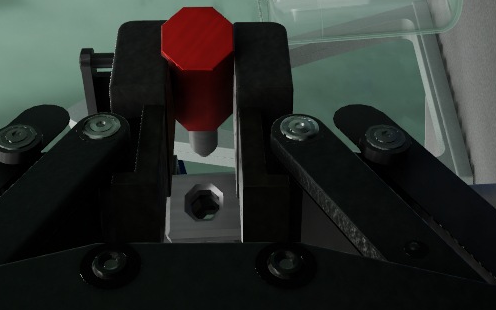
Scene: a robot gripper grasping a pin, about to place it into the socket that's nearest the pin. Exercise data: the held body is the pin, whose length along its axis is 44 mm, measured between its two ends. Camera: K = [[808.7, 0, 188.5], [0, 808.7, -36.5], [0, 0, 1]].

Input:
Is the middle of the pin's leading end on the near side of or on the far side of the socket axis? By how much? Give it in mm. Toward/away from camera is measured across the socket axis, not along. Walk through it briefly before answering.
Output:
Leading end at (204, 150), socket at (203, 202)
Gap along the axis ≈ 3.3 mm
Pushed straight in, it lands at (206, 158)
Its miss has a component of 40.6 px to the far side
Scale that way ≈ 5.13 px/mm
Offset = 40.6 / 5.13 = 7.9 mm
Answer: Far side, 7.9 mm

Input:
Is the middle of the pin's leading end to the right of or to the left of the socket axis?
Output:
Right

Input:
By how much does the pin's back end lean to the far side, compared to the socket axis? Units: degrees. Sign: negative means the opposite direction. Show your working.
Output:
If it were straight, the pin would be seen about 27° from end-on
It's seen about 20° from end-on
Its back end leans 27 - 20 = 7° to the near side, so its leading end points to the far side
Answer: -7

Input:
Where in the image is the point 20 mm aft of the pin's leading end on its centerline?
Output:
(201, 106)

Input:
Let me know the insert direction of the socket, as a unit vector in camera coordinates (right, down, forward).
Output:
[0.15, 0.62, 0.77]

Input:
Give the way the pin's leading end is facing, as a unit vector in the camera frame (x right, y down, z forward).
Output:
[0.04, 0.55, 0.84]

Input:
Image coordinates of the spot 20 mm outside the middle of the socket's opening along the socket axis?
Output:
(186, 152)

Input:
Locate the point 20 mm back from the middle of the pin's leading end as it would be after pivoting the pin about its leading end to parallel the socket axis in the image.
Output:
(187, 95)

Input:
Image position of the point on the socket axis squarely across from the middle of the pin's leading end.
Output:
(201, 194)

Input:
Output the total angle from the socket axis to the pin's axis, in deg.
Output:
9°
